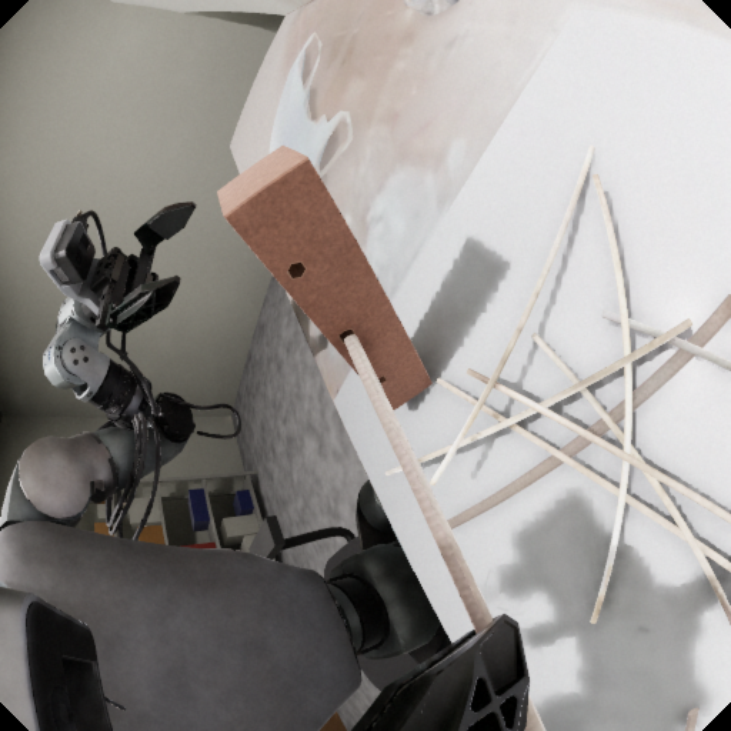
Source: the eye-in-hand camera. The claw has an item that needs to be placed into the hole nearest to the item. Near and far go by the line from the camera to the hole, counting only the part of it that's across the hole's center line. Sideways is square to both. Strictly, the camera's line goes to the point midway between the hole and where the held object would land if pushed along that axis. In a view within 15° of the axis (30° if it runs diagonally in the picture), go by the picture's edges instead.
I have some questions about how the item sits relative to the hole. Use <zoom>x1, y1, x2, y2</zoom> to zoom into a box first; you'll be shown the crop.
<zoom>290, 290, 440, 440</zoom>
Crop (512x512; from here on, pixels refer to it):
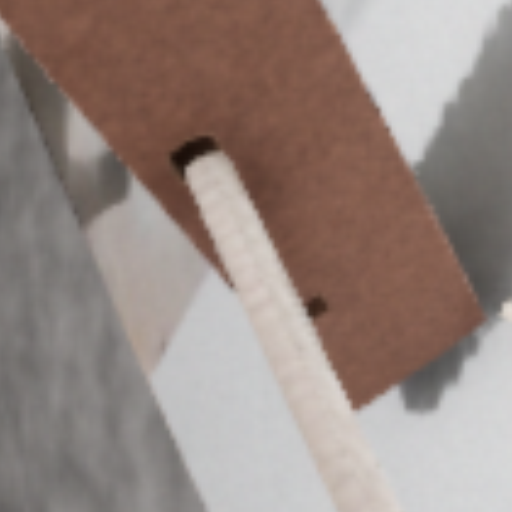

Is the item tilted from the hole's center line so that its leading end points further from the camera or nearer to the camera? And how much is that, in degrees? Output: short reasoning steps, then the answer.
If it were straight, the item would be seen about 46° from end-on
It's seen about 41° from end-on
Its back end leans 46 - 41 = 5° nearer to the camera, so its leading end points further from the camera
So: further, 5 deg

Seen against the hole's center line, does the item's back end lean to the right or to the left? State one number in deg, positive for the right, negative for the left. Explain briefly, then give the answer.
Leading end at (210, 173)
50 mm back along its center line: (340, 455)
If it were straight, that would be at (394, 451)
The difference has a component of 46.2 px to the left
At about 9.29 px/mm, that's 46.2 / 9.29 = 5.0 mm
Its back end leans asin(5.0 / 50) = 6° that way, so its leading end points to the right
So: -6
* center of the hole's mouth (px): (196, 158)
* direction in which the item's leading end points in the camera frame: [-0.30, -0.65, 0.70]
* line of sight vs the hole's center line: 45 deg
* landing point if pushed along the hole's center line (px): (199, 156)
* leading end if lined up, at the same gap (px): (207, 175)
